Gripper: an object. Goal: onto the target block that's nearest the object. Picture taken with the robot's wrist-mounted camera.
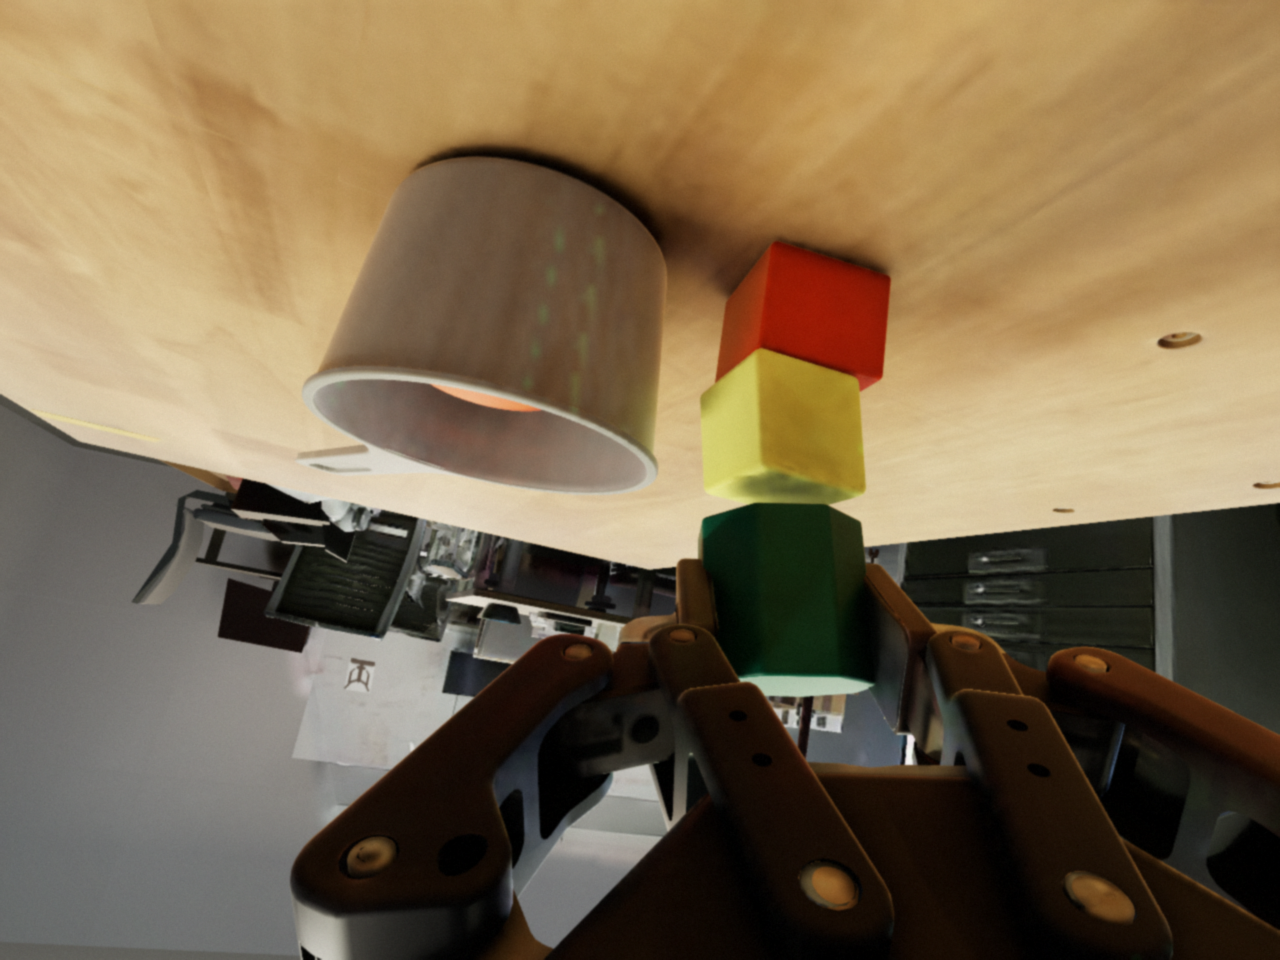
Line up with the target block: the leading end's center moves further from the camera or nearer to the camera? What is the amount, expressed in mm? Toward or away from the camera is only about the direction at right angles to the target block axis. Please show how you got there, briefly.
Leading end at (775, 529), target block at (779, 496)
Gap along the axis ≈ 8.8 mm
Pushed straight on, it lands at (780, 495)
Its miss has a component of 0.7 px nearer to the camera
Scale that way ≈ 1.01 px/mm
Offset = 0.7 / 1.01 = 0.7 mm
Answer: further, 0.7 mm
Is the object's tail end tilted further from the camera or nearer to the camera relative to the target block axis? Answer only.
nearer
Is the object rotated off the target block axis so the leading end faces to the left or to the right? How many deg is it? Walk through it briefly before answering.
Leading end at (775, 529)
30 mm back along its center line: (783, 653)
If it were straight, that would be at (760, 653)
The difference has a component of 22.1 px to the right
At about 4.41 px/mm, that's 22.1 / 4.41 = 5.0 mm
Its tail end leans asin(5.0 / 30) = 10° that way, so its leading end points to the left
Answer: left, 10°
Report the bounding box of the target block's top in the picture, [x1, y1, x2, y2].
[702, 469, 868, 517]
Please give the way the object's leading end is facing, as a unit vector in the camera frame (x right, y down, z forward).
[0.02, -0.92, 0.40]
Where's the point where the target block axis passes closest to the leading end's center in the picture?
(774, 530)
